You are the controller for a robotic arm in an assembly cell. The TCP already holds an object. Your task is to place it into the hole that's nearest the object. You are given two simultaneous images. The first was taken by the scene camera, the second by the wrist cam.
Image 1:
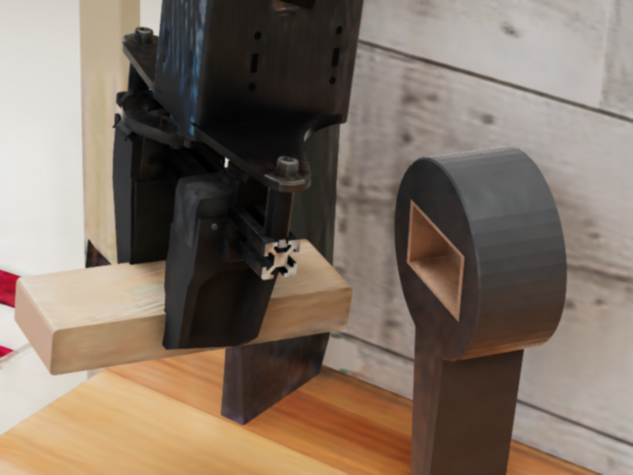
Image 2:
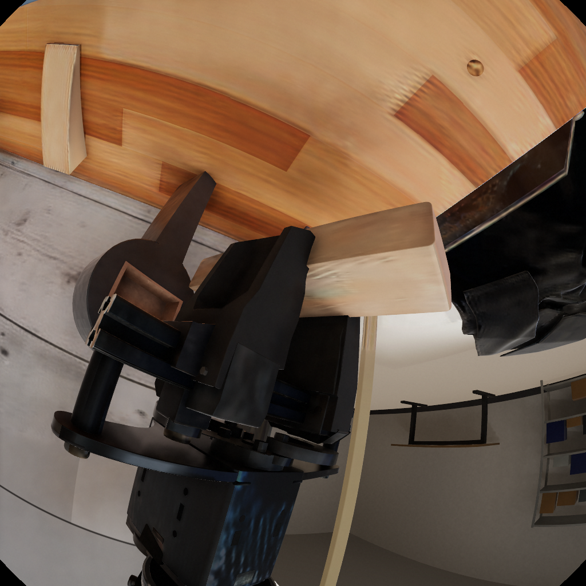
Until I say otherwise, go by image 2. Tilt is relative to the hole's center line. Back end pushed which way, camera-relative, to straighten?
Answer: Away from the camera.

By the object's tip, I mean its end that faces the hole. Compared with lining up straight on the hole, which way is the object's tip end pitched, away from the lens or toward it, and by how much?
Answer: Away from the lens, 7°

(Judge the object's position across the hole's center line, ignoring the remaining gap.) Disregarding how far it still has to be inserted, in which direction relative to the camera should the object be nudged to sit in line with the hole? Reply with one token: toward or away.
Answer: toward

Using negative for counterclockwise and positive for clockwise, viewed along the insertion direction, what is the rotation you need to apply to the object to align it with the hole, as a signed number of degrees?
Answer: -2°

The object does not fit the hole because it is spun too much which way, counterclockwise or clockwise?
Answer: clockwise

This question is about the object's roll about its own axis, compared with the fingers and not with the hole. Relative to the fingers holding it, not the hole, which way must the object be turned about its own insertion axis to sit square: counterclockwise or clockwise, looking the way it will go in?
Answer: Counterclockwise

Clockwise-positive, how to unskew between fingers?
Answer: -2°

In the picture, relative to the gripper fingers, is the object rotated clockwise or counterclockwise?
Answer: It's rotated clockwise.
